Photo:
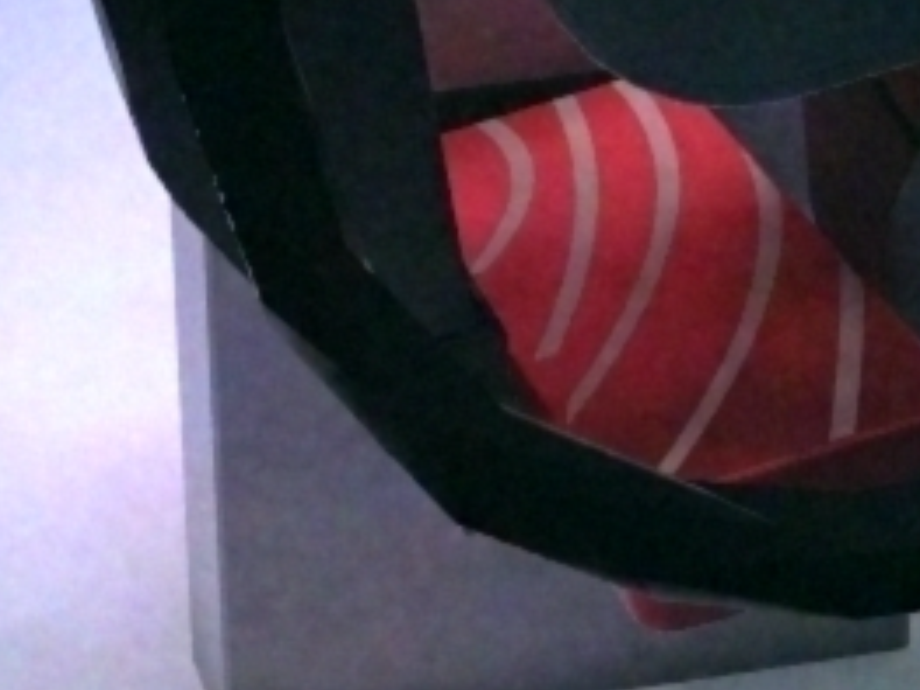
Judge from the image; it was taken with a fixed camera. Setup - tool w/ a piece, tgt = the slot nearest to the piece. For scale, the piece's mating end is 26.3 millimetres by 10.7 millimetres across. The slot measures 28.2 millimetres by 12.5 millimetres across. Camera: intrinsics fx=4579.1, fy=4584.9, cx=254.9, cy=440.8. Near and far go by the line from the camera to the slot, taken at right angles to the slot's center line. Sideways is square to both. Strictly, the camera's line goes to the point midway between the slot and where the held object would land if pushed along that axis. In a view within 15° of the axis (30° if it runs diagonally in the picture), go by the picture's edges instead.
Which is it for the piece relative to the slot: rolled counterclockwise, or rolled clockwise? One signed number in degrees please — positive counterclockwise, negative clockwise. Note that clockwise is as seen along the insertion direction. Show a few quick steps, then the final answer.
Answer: Across its leading end, its midline runs from (390, 209) to (671, 122)
Matched to the slot, that would run from (386, 184) to (674, 147)
So it's rolled about 10° counterclockwise
Final answer: 10
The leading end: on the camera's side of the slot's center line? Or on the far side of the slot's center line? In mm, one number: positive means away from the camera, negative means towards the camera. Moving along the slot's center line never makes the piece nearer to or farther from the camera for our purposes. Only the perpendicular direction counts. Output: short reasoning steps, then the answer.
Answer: Leading end at (531, 165), slot at (522, 147)
Gap along the axis ≈ 2.4 mm
Pushed straight in, it lands at (523, 153)
Its miss has a component of 5.3 px away from the camera
Scale that way ≈ 10.25 px/mm
Offset = 5.3 / 10.25 = 0.5 mm
Final answer: 0.5
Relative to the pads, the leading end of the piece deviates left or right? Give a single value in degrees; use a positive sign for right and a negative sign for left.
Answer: -1
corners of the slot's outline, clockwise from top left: (358, 101), (684, 60), (682, 192), (361, 234)
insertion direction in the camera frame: [-0.21, -0.48, 0.85]
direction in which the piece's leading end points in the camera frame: [-0.20, -0.38, 0.90]
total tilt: 7°
